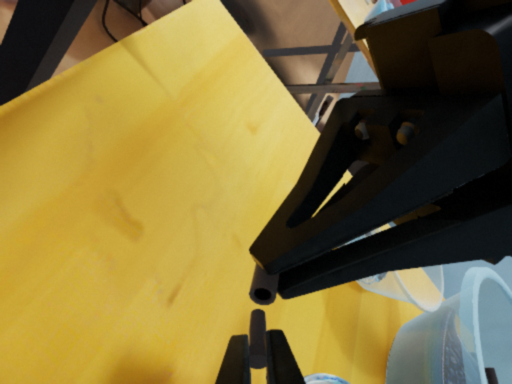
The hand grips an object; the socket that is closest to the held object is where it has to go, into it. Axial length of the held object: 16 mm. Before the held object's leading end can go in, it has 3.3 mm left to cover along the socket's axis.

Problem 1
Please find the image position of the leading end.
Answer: (257, 313)

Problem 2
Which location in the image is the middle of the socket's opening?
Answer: (262, 295)

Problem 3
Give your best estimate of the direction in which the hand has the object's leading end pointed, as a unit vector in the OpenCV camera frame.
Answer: [0.01, -0.52, 0.86]

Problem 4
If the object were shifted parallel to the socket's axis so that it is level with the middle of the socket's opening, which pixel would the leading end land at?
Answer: (259, 305)

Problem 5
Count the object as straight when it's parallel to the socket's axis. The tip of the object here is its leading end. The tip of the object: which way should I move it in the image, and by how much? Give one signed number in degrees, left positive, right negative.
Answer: -9°

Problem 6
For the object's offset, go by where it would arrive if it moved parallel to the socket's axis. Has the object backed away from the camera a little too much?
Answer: Yes

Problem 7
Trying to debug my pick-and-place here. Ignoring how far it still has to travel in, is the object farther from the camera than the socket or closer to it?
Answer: Farther

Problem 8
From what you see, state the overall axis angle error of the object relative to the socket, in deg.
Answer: 9 degrees

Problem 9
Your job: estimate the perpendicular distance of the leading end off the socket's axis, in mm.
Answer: 4.7 mm
